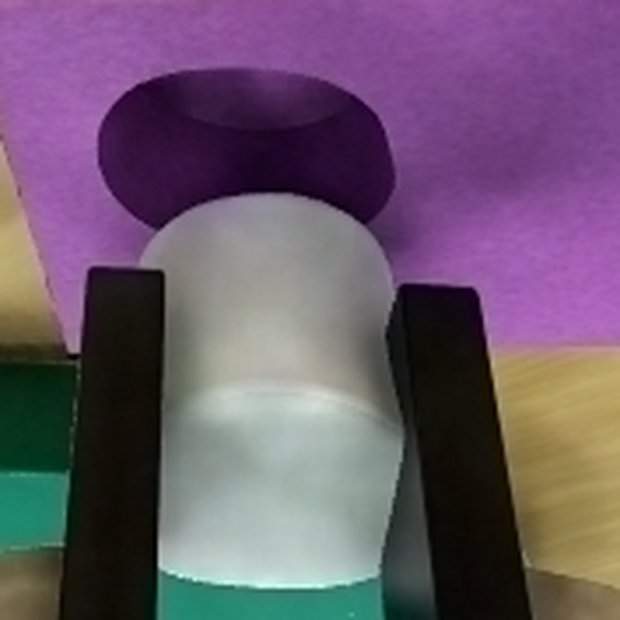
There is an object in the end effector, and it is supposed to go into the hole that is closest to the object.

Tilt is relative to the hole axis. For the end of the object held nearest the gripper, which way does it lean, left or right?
right
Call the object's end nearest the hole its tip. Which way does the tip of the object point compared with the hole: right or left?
Left
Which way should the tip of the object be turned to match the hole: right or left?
Right
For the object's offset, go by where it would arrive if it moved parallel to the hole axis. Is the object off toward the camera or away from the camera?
away from the camera
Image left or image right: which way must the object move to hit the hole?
Image left
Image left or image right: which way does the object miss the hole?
Image right
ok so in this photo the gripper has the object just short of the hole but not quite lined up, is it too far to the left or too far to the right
too far to the right
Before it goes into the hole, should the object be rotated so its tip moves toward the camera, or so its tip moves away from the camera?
It should be rotated so its tip moves toward the camera.
